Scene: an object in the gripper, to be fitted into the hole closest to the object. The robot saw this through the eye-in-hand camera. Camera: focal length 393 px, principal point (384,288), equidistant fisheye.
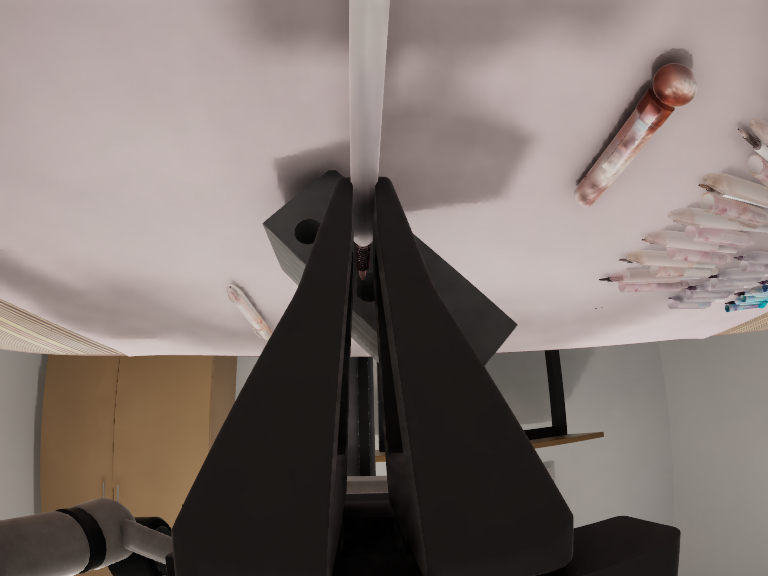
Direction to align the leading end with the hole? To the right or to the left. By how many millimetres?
right, 2.4 mm
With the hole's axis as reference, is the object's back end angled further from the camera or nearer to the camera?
further
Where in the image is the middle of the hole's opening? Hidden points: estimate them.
(369,287)
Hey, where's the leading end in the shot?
(362,279)
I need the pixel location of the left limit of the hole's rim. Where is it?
(354,286)
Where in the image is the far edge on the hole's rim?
(370,272)
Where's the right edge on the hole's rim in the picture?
(385,288)
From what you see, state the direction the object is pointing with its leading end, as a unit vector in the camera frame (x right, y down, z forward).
[-0.05, 0.46, 0.88]
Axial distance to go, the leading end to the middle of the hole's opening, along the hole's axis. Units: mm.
12.1 mm
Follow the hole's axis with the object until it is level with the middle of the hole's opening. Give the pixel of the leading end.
(362,292)
